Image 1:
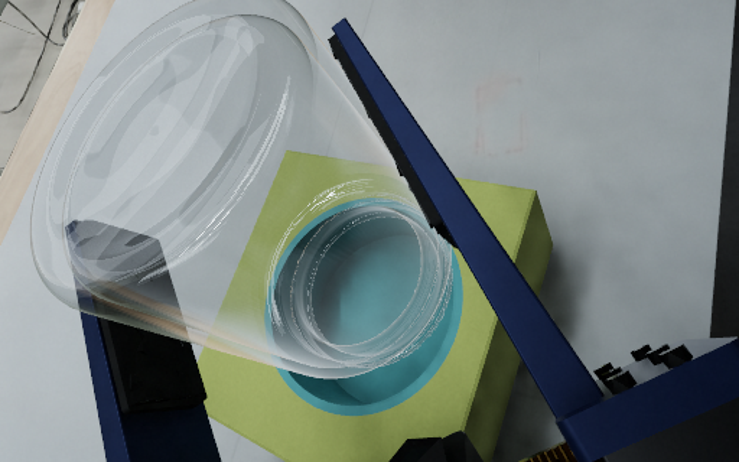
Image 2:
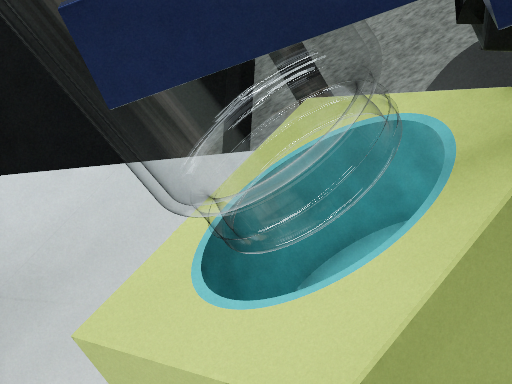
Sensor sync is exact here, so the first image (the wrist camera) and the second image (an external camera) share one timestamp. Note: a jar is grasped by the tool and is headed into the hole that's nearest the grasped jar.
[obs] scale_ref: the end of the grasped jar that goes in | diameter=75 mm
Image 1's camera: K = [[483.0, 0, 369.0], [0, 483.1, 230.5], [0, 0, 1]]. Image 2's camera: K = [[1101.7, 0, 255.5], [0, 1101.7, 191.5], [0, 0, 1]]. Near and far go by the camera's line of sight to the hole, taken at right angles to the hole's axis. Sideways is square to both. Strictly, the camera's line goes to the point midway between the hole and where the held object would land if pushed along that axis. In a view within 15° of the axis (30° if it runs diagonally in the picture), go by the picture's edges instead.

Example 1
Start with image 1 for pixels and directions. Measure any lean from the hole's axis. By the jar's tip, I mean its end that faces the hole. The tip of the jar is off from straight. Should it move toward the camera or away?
away
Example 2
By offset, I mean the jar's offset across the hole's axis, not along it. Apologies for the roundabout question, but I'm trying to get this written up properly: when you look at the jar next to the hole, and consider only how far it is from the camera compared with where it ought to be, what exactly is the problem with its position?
It's too close to the camera
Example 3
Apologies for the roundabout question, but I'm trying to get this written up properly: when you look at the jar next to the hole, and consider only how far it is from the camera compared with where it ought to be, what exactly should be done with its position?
Move it farther from the camera
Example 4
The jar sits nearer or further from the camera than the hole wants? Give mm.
Nearer, 6 mm.
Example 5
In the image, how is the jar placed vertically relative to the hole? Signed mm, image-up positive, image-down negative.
+8 mm
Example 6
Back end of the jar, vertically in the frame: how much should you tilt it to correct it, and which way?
2.9°, down
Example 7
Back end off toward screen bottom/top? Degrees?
Toward screen top, 2.9°
